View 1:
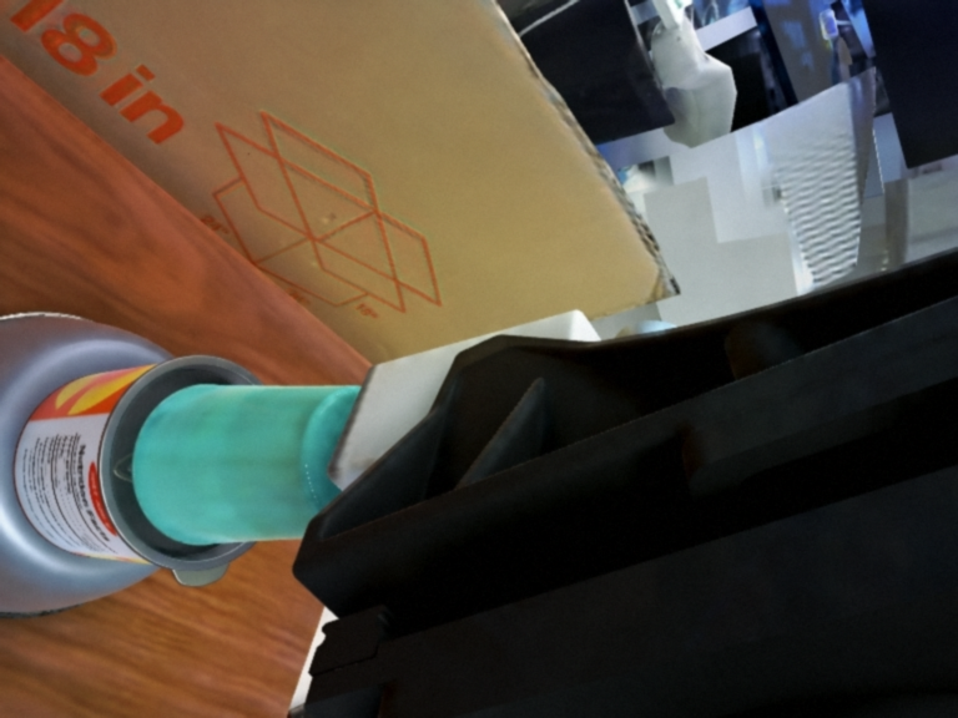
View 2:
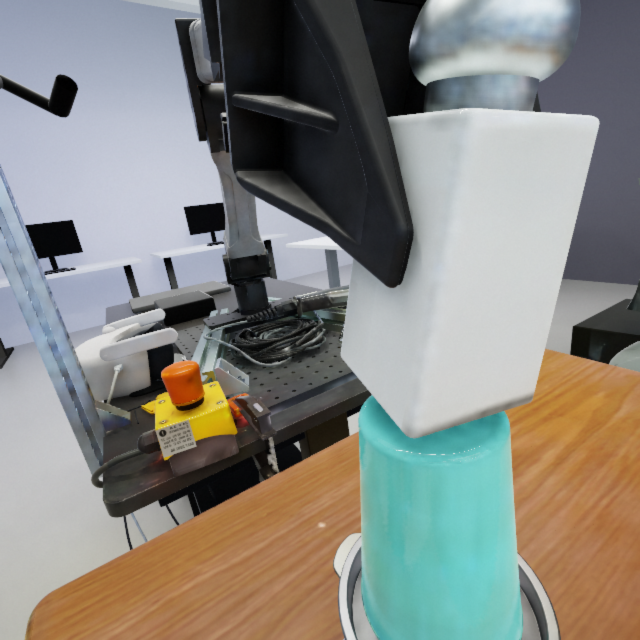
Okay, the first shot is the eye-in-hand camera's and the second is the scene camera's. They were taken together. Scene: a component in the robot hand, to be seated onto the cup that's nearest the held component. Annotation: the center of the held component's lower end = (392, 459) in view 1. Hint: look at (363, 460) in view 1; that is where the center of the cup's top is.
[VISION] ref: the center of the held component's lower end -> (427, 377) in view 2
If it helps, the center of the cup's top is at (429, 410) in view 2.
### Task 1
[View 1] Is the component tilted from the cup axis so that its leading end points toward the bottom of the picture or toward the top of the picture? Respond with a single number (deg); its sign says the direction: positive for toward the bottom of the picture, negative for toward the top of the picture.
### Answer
+11.4
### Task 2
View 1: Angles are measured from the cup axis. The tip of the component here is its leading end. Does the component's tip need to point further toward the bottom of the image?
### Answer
No
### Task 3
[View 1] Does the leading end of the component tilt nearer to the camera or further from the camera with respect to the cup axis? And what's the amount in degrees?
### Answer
nearer, 3.0°
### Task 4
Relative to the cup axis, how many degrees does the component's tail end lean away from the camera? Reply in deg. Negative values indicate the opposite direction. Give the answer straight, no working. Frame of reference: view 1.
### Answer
+3.0
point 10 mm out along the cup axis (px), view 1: (392, 459)
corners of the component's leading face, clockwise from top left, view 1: (369, 363), (448, 447), (416, 559), (322, 475)
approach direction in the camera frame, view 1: [-0.81, 0.09, 0.58]
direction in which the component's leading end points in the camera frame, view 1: [-0.82, 0.28, 0.50]
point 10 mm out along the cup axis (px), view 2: (427, 377)
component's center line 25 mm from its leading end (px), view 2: (443, 286)
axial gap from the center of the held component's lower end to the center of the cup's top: 10 mm
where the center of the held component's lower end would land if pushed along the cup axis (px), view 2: (428, 410)
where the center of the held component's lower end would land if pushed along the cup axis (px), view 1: (363, 460)
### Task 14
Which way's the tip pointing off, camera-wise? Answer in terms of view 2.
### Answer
Away from the camera.
